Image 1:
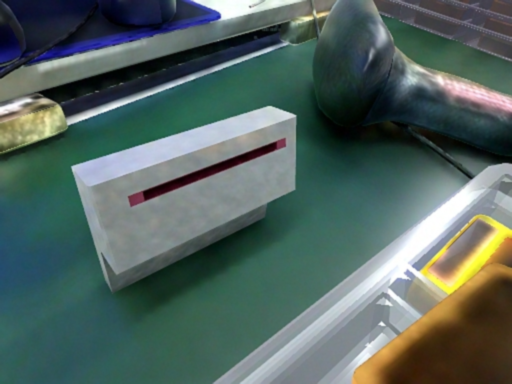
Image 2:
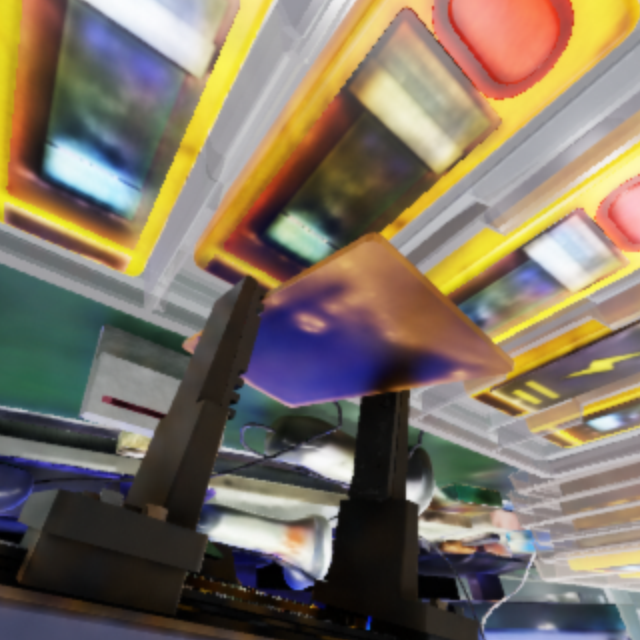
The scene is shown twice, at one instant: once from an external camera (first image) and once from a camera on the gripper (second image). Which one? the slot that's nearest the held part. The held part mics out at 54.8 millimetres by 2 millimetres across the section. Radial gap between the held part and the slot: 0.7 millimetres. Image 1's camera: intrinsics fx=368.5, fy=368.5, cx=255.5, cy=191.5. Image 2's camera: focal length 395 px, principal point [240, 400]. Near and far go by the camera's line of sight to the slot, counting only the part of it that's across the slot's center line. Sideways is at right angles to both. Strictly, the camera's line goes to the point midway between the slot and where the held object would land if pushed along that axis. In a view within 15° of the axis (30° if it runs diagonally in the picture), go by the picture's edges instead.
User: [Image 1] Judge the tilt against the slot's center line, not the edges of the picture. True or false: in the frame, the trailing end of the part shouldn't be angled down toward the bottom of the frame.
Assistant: False

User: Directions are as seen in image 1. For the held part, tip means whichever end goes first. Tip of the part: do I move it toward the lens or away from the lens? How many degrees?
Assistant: Toward the lens, 4°

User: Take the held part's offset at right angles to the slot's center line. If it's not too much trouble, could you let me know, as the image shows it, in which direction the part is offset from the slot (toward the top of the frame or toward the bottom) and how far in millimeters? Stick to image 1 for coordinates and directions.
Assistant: Toward the bottom of the frame, 0.7 mm

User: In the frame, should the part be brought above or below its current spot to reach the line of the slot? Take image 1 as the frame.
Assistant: Above
